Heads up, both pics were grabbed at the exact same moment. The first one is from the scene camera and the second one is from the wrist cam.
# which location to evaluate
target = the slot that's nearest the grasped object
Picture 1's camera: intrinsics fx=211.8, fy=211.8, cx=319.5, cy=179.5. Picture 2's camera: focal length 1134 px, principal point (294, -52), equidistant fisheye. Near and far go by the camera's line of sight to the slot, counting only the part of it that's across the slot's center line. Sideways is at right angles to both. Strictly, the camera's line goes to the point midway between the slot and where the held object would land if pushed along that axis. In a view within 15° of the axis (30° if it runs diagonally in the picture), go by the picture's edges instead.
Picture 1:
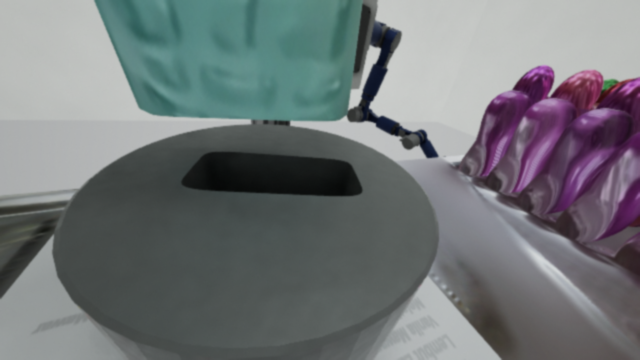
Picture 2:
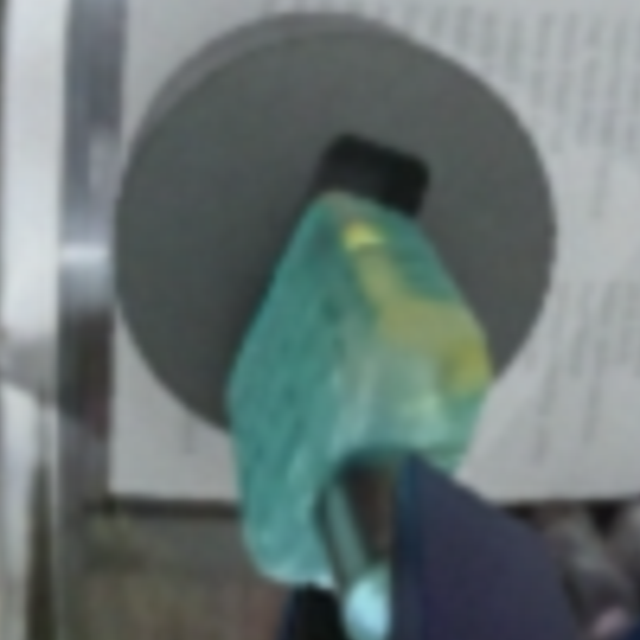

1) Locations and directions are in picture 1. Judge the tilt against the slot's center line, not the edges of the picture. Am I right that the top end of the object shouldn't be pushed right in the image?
No

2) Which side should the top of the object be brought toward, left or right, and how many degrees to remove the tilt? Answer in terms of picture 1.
Right, 4.1°

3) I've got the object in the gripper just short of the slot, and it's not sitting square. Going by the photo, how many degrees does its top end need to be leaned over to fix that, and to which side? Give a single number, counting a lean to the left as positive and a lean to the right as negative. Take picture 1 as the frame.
-4.1°

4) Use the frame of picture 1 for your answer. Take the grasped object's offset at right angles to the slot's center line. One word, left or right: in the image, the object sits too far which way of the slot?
left

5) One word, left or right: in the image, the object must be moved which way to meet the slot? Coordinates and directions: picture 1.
right

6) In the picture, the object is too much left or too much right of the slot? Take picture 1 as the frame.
Too much left

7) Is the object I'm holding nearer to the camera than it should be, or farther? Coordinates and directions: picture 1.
It's farther than it should be.

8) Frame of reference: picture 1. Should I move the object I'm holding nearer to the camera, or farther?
I should move it nearer.

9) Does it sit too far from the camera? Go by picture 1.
Yes.

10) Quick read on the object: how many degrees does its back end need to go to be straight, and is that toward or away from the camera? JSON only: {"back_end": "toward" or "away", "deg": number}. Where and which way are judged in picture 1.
{"back_end": "away", "deg": 2.0}
